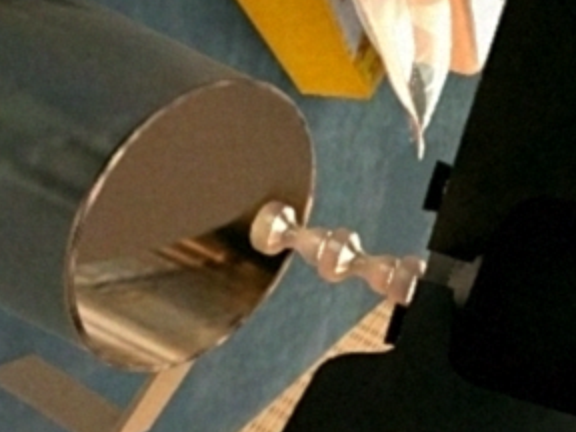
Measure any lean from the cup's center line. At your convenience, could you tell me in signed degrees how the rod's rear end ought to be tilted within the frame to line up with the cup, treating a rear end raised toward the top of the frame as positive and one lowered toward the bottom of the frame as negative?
-3°
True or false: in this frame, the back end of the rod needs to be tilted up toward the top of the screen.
False
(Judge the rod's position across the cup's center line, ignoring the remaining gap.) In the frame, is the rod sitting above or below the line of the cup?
Above
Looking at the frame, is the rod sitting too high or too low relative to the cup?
Too high
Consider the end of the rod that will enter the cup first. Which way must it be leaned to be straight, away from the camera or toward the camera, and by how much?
Away from the camera, 6°
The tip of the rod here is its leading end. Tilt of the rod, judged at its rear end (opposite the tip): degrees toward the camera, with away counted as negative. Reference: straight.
-6°
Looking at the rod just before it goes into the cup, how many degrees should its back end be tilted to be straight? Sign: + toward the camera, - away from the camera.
+6°
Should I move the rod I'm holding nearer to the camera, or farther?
I should move it nearer.
